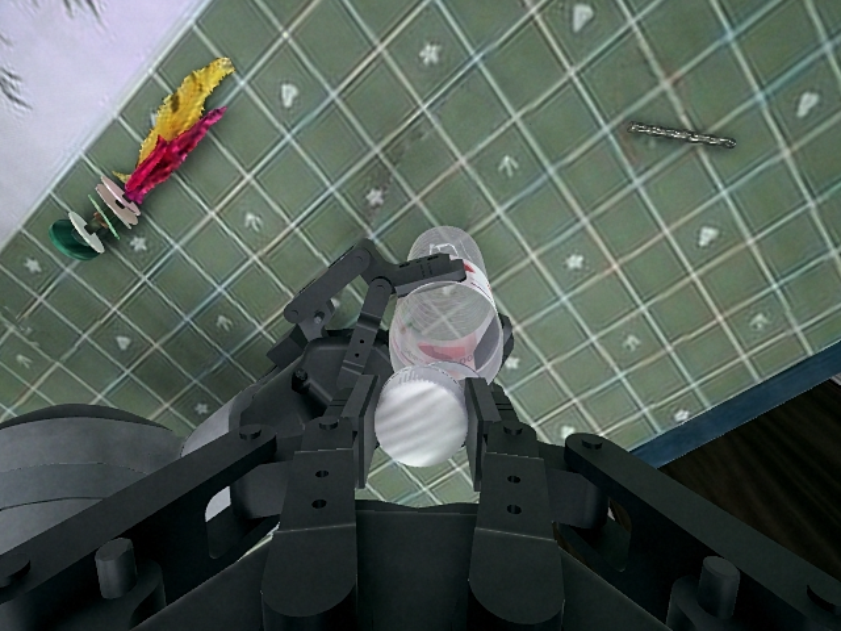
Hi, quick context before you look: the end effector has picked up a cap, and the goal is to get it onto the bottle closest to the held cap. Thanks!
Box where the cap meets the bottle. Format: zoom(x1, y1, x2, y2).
zoom(310, 270, 520, 480)
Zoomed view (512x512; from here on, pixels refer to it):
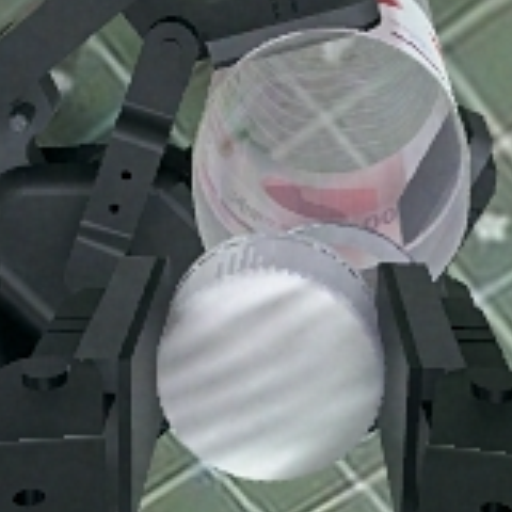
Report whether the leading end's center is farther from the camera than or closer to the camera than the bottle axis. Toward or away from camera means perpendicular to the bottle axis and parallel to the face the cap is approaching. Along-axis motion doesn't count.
closer
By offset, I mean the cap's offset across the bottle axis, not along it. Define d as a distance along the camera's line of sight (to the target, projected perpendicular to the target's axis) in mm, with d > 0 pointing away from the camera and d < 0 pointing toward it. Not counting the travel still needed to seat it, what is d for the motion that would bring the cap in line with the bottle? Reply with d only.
11
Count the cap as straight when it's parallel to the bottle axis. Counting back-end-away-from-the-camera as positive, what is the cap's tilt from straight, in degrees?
-12 degrees
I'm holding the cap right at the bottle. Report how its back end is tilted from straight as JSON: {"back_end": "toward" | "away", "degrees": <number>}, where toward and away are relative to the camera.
{"back_end": "toward", "degrees": 12}
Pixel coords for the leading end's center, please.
[272, 331]
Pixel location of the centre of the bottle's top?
[331, 310]
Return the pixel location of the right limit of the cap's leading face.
[378, 334]
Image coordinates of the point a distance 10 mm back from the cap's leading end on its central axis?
[271, 360]
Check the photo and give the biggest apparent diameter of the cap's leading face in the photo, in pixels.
211
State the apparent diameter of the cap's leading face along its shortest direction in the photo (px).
197
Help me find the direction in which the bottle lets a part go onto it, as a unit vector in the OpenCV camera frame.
[0.05, -0.40, 0.92]
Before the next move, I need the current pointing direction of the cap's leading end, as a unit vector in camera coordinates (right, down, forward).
[0.03, -0.20, 0.98]
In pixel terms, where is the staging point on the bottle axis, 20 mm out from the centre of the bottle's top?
[332, 383]
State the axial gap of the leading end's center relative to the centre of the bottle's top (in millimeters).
23
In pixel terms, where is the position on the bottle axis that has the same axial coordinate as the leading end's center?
[332, 394]
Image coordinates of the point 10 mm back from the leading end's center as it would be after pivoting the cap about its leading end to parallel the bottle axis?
[269, 373]
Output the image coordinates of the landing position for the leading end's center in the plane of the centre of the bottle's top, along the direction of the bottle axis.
[278, 252]
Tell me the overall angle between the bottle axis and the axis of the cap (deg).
12
